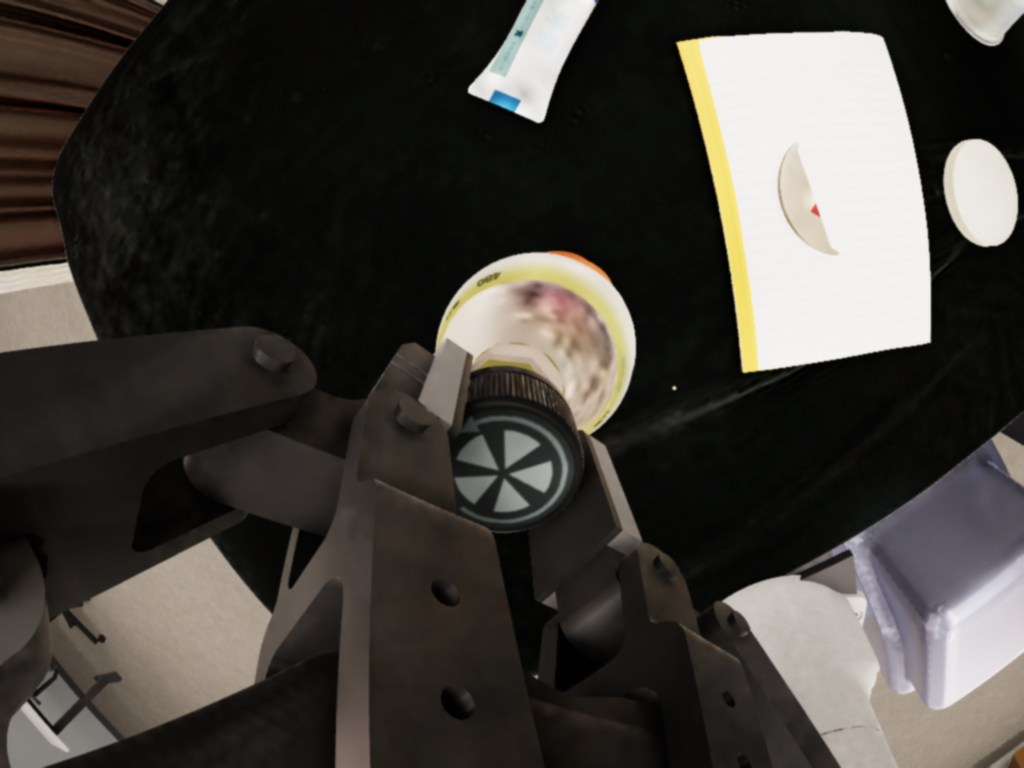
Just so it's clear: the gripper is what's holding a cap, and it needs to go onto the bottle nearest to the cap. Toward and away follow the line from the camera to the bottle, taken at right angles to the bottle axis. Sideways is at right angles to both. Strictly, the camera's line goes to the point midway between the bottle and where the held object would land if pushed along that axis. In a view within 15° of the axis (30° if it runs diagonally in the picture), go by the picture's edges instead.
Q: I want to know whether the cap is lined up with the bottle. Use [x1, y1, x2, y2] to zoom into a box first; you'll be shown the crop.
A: [380, 290, 660, 570]
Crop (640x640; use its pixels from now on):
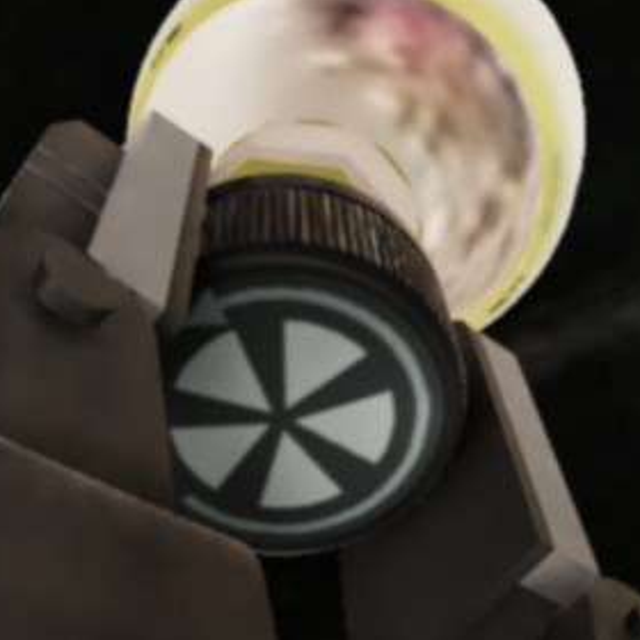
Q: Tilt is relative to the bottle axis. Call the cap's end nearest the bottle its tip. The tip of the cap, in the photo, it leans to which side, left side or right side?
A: left
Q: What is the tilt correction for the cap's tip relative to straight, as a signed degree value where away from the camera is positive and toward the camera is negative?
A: +1.8°
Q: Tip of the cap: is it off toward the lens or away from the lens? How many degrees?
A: Toward the lens, 1.8°
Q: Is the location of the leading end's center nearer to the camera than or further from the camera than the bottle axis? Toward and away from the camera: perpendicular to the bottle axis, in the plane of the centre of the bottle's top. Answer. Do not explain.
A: Further
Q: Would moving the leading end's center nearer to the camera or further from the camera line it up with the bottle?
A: Nearer
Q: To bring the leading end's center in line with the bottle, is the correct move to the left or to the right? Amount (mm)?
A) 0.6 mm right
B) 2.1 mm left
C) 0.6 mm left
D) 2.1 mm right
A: B
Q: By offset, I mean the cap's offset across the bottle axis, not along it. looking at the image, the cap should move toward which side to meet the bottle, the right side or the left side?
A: the left side
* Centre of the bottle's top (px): [286, 268]
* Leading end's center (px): [280, 326]
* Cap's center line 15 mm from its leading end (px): [281, 411]
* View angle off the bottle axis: 20.8 degrees
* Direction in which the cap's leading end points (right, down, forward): [-0.02, -0.38, 0.92]
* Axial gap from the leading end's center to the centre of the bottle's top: 4.0 mm
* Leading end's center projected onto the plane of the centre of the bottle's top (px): [287, 312]
